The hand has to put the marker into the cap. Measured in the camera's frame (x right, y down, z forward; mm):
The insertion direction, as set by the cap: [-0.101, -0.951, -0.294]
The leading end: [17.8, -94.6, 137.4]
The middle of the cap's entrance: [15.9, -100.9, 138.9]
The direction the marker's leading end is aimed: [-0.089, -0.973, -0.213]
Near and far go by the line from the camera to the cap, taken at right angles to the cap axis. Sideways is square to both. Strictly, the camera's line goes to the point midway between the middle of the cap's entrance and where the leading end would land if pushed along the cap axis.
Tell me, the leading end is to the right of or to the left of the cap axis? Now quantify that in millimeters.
Right, 2 mm

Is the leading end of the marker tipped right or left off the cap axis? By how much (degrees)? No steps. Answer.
0°

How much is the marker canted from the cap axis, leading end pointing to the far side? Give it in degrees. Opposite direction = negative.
5

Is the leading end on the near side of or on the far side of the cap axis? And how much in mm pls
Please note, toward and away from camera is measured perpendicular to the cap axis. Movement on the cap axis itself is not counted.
Near side, 3 mm
